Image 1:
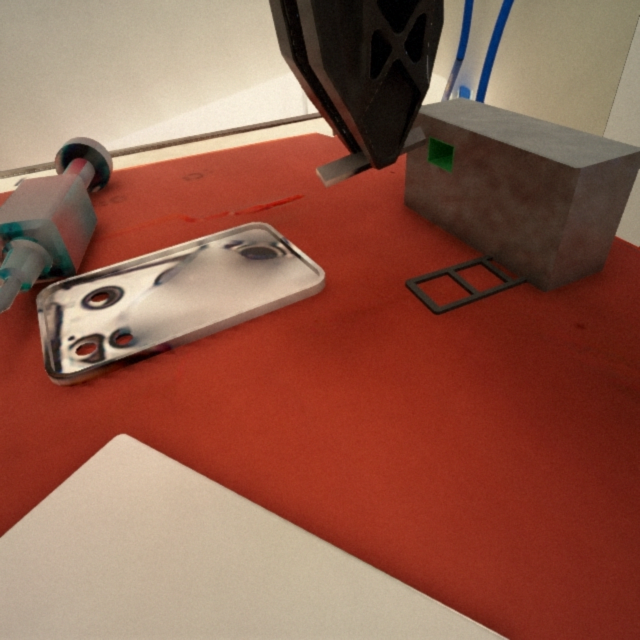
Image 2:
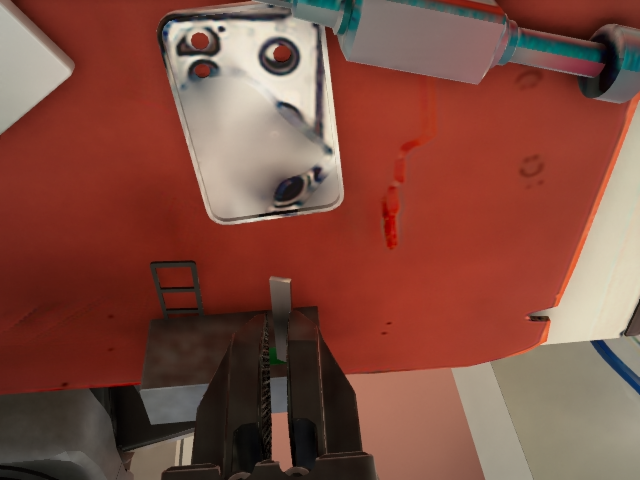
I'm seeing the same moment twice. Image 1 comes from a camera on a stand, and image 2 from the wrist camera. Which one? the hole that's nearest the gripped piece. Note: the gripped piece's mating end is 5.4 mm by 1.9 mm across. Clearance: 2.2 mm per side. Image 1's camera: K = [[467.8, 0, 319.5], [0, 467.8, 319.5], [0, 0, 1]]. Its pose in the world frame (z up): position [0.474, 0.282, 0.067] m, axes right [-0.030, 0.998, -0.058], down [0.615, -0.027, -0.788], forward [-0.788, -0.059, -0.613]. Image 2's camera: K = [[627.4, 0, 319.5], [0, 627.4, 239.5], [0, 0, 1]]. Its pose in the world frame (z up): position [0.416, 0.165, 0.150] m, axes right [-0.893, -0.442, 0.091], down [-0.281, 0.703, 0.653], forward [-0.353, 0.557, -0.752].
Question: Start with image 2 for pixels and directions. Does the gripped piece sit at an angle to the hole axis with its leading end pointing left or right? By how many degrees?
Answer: 1° left
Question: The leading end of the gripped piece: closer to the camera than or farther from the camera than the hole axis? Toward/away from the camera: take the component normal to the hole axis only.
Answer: Closer
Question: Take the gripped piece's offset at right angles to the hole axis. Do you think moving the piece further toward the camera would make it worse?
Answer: Yes
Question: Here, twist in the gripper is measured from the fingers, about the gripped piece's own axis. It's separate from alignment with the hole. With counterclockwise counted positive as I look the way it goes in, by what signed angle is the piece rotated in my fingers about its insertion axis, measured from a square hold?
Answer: -15°
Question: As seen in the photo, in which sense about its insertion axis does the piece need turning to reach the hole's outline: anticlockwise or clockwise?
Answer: anticlockwise
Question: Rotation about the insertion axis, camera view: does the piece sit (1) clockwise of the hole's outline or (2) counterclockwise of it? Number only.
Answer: 1
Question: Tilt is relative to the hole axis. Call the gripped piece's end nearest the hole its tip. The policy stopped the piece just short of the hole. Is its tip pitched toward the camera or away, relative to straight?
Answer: Its tip is pitched toward the camera.
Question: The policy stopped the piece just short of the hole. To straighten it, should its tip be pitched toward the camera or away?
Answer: Its tip should be pitched away from the camera.
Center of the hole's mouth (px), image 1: (440, 154)
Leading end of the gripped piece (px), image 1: (424, 133)
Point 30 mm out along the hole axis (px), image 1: (339, 178)
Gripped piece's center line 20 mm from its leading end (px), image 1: (358, 161)
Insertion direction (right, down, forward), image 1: [0.90, -0.31, 0.31]
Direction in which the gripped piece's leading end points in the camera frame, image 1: [0.88, -0.42, 0.20]
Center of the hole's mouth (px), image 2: (273, 356)
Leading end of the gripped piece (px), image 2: (287, 362)
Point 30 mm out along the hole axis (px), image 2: (266, 289)
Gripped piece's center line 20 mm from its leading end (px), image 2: (283, 310)
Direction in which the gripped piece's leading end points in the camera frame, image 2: [0.02, 0.85, 0.52]
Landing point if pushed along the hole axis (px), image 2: (287, 367)
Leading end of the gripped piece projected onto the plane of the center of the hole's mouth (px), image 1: (432, 132)
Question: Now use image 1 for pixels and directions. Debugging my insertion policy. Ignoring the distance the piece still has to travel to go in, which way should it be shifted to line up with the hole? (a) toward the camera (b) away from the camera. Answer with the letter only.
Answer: a
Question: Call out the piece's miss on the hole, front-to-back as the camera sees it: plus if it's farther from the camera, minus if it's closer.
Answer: +2.0 mm
